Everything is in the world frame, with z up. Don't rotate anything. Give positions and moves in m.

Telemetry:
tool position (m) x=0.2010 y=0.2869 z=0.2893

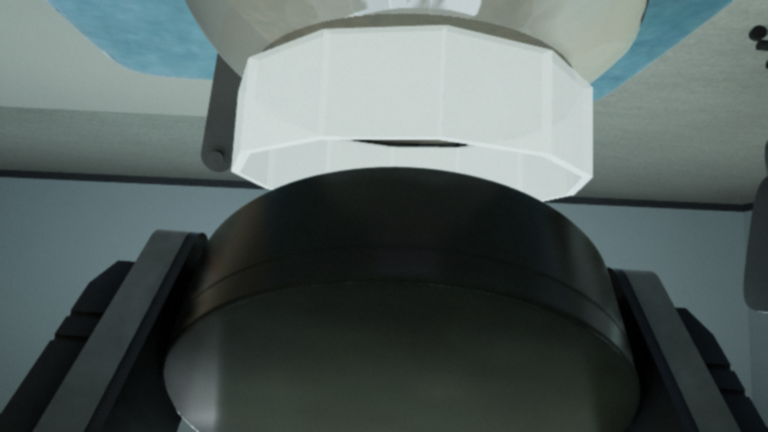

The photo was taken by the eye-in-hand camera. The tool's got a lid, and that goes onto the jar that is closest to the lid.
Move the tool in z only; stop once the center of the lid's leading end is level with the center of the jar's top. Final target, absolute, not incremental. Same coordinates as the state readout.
x=0.2010 y=0.2869 z=0.2674
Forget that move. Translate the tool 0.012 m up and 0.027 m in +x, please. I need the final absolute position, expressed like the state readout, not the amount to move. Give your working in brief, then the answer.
Now at x=0.2010 y=0.2869 z=0.2893
Move by x=0.0270 y=0.0000 z=0.0120
x: 0.2010 + 0.0270 = 0.2280
y: 0.2869 + 0.0000 = 0.2869
z: 0.2893 + 0.0120 = 0.3013
Answer: x=0.2280 y=0.2869 z=0.3013
